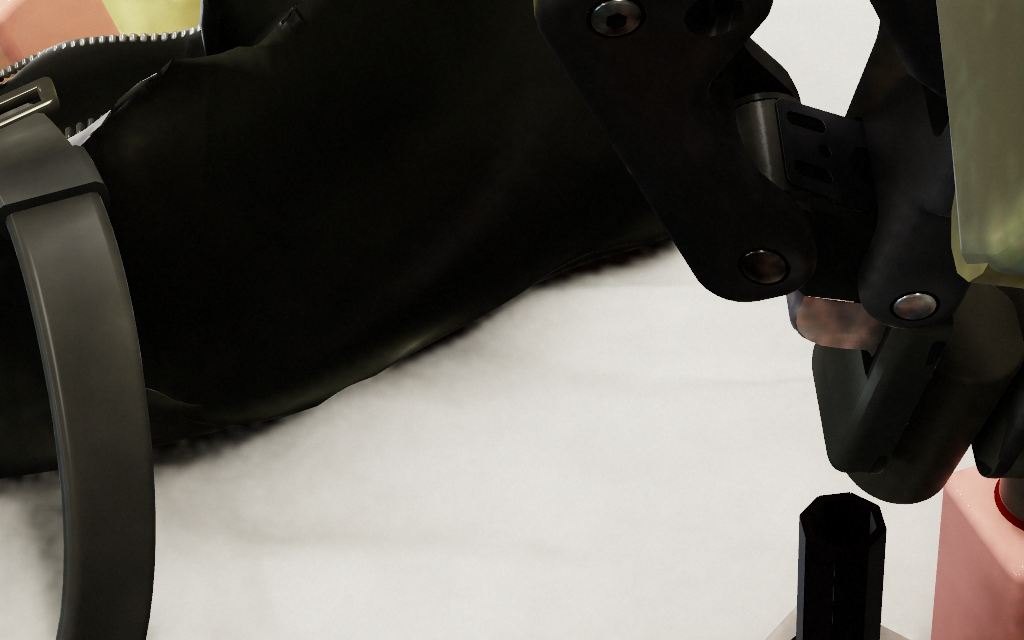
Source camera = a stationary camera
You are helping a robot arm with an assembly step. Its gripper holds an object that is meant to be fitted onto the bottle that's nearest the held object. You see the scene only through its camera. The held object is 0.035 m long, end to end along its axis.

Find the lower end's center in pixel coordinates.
[894, 452]

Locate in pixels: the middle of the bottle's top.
[842, 522]

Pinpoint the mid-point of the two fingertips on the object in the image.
[919, 417]

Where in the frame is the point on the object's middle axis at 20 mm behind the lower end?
[934, 383]

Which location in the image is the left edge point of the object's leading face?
[836, 442]

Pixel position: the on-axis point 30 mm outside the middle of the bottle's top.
[849, 368]

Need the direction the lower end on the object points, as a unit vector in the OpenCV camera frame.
[-0.13, 0.52, 0.84]

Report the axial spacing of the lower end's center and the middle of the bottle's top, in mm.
11.7

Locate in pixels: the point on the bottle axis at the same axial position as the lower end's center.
[845, 464]

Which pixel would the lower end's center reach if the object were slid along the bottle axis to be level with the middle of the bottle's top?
[890, 510]

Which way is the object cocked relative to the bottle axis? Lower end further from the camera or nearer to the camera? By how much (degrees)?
16° further

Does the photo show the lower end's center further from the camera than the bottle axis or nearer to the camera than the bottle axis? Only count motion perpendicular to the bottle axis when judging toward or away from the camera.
further

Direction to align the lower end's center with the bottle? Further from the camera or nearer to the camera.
nearer

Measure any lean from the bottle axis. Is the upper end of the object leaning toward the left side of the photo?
No

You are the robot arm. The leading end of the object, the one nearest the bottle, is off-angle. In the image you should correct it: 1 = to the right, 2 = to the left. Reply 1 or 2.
1

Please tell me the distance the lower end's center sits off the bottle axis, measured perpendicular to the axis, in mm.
7.5
